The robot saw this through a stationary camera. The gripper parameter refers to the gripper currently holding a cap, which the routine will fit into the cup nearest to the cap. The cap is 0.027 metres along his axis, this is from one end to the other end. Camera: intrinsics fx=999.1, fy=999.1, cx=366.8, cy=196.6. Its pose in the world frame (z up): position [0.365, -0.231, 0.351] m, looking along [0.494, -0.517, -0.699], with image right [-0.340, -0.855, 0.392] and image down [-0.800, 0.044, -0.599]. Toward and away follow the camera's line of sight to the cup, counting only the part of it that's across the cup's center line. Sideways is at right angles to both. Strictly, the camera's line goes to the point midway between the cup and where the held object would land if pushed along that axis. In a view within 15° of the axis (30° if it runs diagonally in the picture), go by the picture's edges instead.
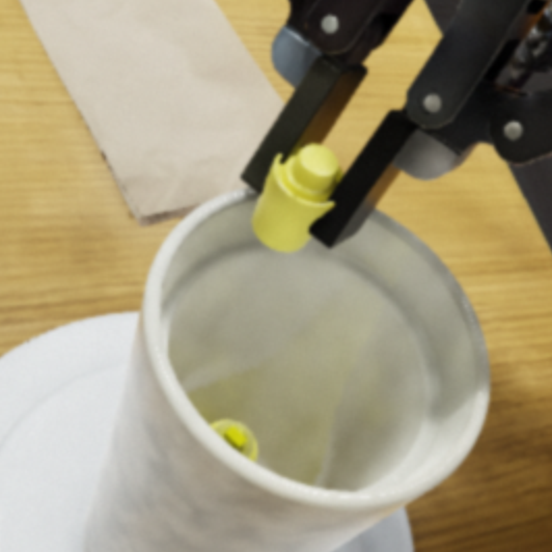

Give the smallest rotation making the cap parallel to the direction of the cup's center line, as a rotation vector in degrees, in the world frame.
[0, 0, 0]

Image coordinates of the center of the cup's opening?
(327, 328)

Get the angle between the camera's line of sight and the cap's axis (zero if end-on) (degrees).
41°

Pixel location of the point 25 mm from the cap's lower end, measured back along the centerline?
(316, 165)

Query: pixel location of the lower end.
(280, 227)

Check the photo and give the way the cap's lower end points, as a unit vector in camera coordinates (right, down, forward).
[-0.39, 0.59, 0.70]

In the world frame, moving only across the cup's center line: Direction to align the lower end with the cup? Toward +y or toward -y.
-y

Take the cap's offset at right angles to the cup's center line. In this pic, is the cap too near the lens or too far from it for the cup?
Too far

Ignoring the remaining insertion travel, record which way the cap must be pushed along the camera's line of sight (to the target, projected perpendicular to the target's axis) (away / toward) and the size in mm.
Toward, 14.2 mm

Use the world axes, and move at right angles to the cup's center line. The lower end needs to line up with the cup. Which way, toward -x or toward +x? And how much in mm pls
-x, 26.6 mm

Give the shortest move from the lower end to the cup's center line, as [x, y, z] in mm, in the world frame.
[-26.6, -6.2, 0.0]

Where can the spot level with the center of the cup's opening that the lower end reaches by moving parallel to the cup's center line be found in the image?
(272, 240)

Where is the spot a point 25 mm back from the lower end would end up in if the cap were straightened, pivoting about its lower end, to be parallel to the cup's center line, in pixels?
(316, 165)

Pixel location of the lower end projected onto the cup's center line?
(336, 316)

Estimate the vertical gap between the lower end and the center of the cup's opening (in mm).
6.0 mm

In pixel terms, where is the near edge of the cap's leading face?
(266, 246)
